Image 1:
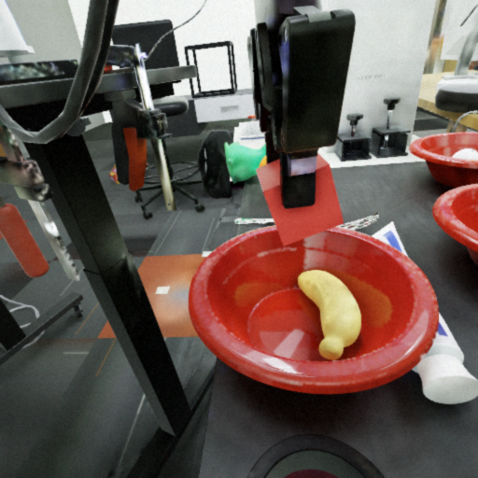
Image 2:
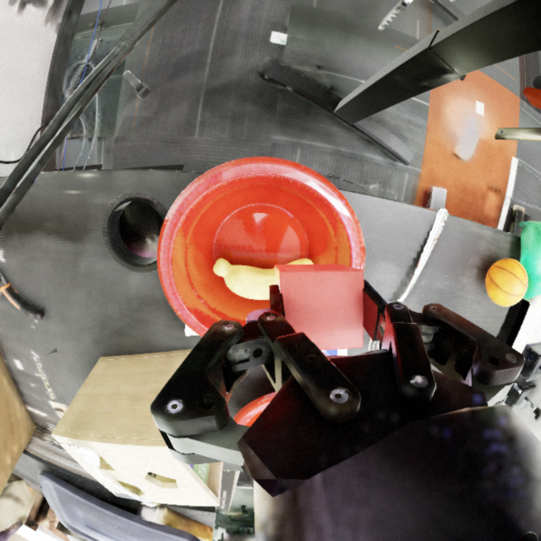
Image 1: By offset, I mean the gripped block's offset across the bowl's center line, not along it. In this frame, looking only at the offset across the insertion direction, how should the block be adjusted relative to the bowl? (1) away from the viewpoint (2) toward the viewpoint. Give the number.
2
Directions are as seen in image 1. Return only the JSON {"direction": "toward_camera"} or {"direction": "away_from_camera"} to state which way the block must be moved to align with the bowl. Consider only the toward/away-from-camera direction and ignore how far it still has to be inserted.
{"direction": "toward_camera"}
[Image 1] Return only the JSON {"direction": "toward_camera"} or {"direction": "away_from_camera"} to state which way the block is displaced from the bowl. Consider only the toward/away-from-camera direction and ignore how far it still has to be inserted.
{"direction": "away_from_camera"}
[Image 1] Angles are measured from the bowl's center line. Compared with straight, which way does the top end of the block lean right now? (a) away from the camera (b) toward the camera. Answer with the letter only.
b
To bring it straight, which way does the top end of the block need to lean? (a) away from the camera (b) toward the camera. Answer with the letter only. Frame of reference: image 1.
a
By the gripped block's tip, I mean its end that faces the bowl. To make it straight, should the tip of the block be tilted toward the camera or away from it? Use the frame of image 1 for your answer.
The tip should be tilted 4.5° toward the camera.
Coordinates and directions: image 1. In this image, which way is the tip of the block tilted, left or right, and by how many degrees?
Right, 14.4 degrees
